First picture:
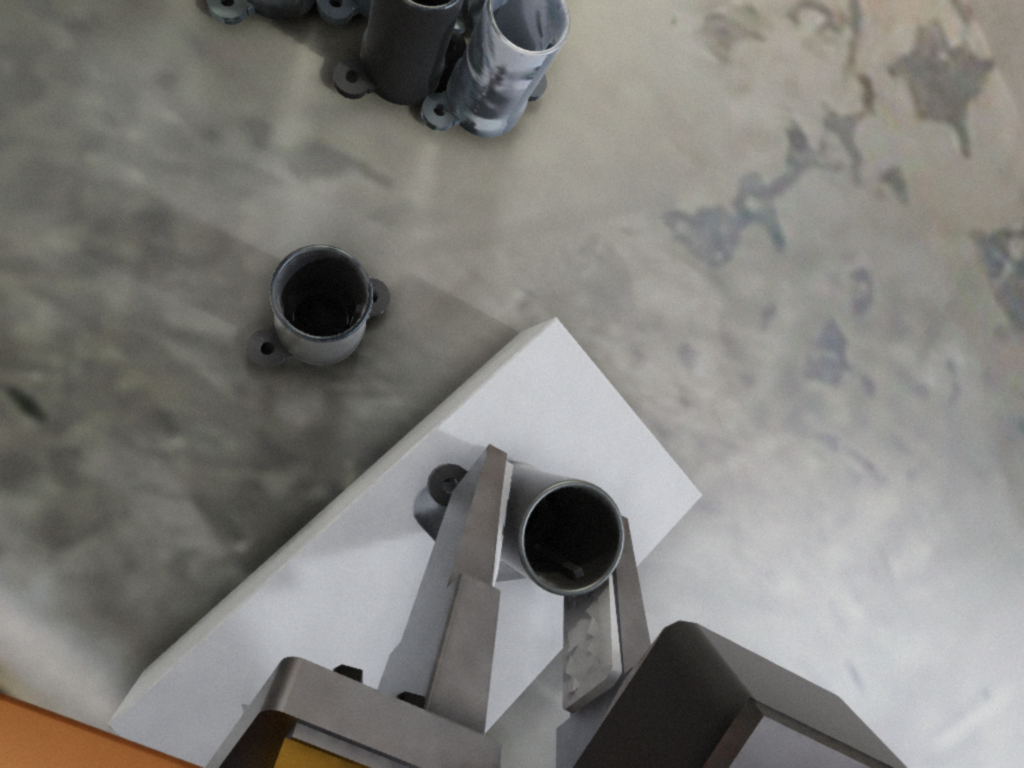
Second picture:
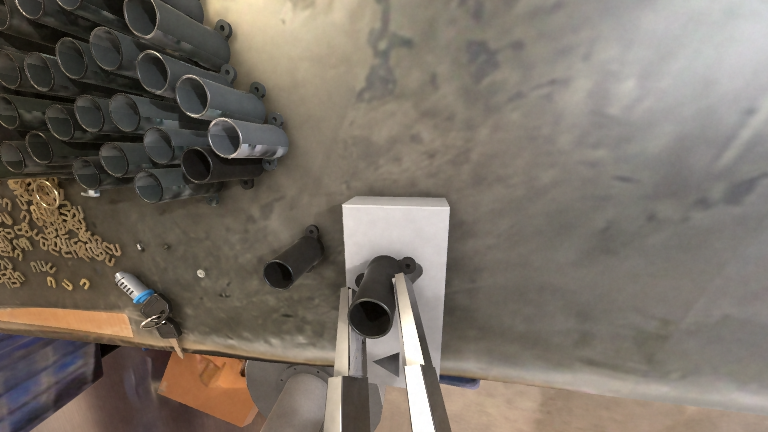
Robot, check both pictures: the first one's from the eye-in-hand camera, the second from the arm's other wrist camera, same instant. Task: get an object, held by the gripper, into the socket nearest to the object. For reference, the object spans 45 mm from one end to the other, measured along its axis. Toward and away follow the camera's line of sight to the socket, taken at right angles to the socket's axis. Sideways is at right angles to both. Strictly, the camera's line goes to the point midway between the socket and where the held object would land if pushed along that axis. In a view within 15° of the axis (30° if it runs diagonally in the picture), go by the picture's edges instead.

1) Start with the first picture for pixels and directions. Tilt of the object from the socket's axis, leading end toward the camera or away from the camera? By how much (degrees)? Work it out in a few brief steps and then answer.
If it were straight, the object would be seen about 18° from end-on
It's seen about 18° from end-on
Its rear end leans 18 - 18 = 0°
Answer: 0 deg
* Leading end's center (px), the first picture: (505, 507)
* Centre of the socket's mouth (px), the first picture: (497, 529)
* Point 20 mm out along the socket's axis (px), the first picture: (522, 544)
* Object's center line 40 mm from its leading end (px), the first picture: (563, 533)
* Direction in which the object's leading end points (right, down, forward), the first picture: [-0.29, 0.06, 0.96]
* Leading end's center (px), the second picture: (385, 272)
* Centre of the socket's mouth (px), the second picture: (389, 279)
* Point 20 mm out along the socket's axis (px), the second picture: (384, 297)
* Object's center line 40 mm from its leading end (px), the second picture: (371, 312)
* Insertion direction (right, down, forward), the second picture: [0.16, -0.25, 0.95]
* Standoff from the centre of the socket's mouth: 0.5 mm
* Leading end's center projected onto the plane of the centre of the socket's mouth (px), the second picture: (385, 272)
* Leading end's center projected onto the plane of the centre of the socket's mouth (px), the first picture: (504, 507)
